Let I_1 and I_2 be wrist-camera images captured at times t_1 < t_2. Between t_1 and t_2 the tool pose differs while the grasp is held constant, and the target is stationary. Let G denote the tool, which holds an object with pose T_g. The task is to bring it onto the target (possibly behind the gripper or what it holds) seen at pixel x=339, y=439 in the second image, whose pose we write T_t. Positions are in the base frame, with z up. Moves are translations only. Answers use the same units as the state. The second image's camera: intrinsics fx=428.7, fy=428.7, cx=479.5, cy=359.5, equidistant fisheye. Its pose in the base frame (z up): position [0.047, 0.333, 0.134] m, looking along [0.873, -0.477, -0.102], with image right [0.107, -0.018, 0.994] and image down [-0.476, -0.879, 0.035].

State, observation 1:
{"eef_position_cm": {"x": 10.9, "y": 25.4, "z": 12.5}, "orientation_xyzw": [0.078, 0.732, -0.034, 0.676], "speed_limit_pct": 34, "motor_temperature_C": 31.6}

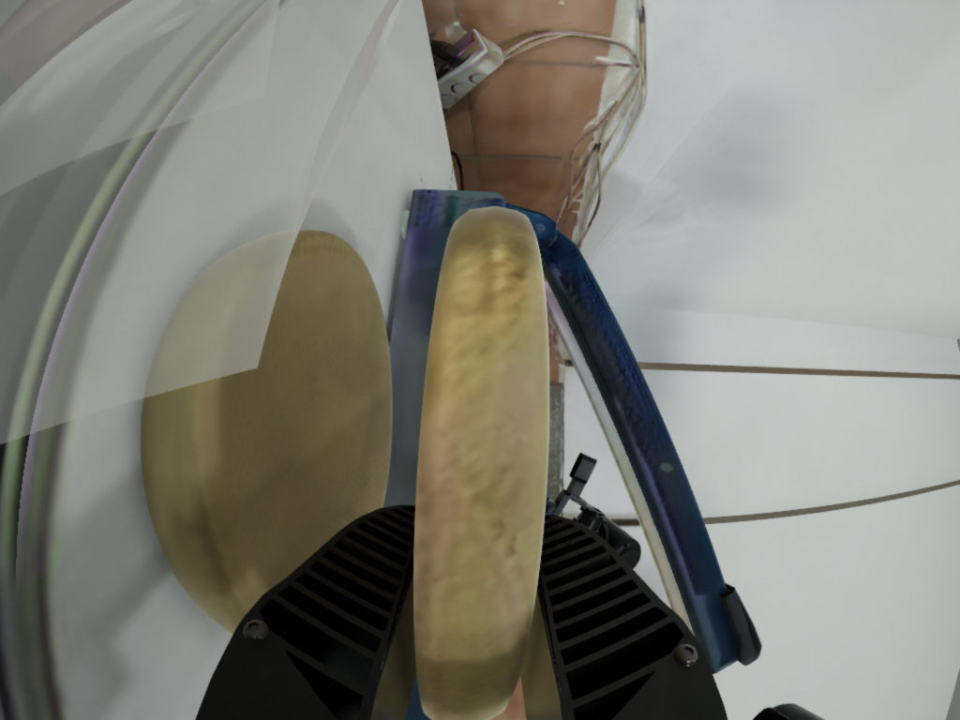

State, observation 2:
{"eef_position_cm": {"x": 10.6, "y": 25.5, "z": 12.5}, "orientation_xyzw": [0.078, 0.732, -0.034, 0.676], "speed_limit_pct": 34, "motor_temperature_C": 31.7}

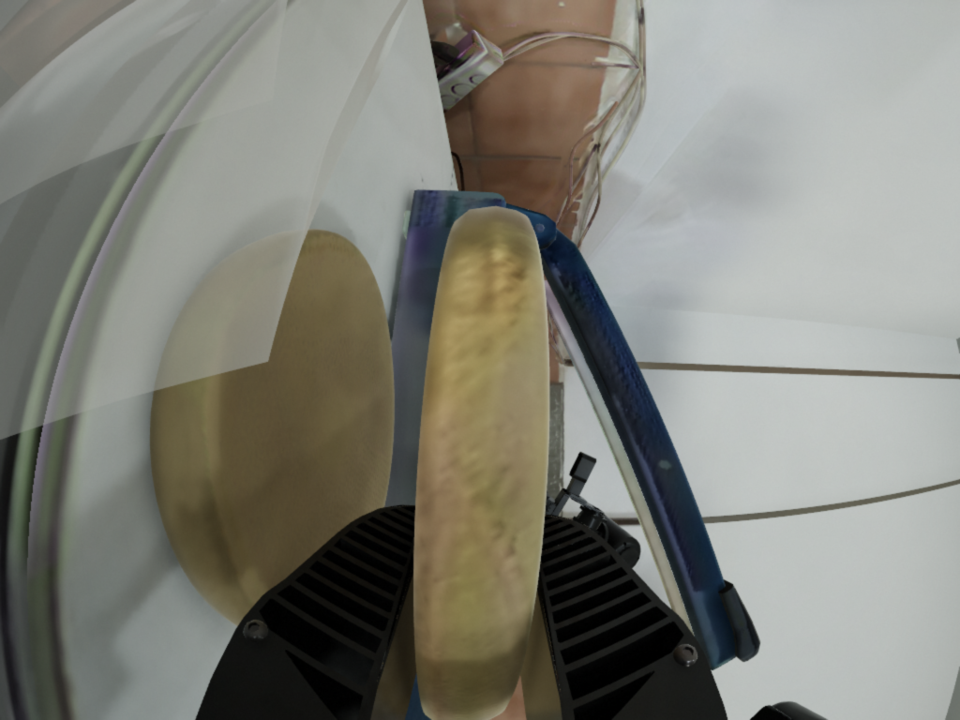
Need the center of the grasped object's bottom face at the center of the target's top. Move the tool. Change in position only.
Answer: {"x": 1.9, "y": -1.0, "z": -4.4}

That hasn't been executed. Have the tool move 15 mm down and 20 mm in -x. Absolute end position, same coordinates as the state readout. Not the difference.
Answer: {"x": 8.6, "y": 25.5, "z": 11.0}
